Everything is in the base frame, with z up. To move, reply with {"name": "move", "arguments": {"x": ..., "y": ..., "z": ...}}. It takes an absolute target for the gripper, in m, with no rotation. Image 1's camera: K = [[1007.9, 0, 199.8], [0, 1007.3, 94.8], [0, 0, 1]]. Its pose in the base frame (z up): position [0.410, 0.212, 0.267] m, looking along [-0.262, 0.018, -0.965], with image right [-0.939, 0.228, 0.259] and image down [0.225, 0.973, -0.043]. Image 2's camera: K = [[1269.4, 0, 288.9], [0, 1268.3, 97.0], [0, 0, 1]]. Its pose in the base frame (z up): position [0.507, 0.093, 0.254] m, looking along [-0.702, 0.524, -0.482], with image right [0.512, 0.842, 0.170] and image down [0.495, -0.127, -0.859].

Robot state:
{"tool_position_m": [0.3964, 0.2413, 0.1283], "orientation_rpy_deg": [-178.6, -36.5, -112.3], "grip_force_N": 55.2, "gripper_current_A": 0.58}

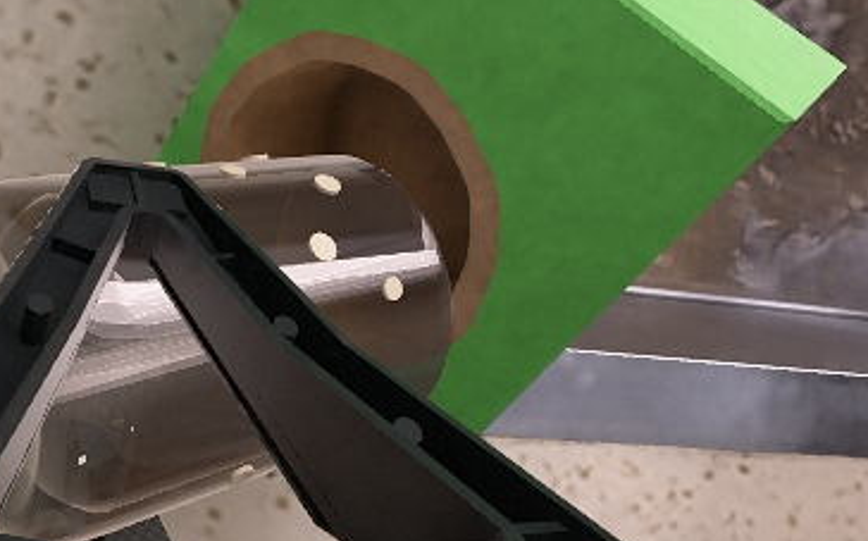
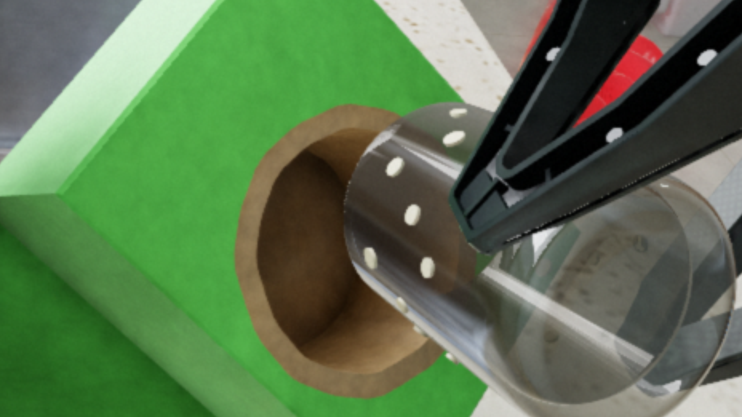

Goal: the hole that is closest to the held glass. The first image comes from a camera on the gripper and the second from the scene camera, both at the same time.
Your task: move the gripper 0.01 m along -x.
{"name": "move", "arguments": {"x": 0.3864, "y": 0.2413, "z": 0.1283}}
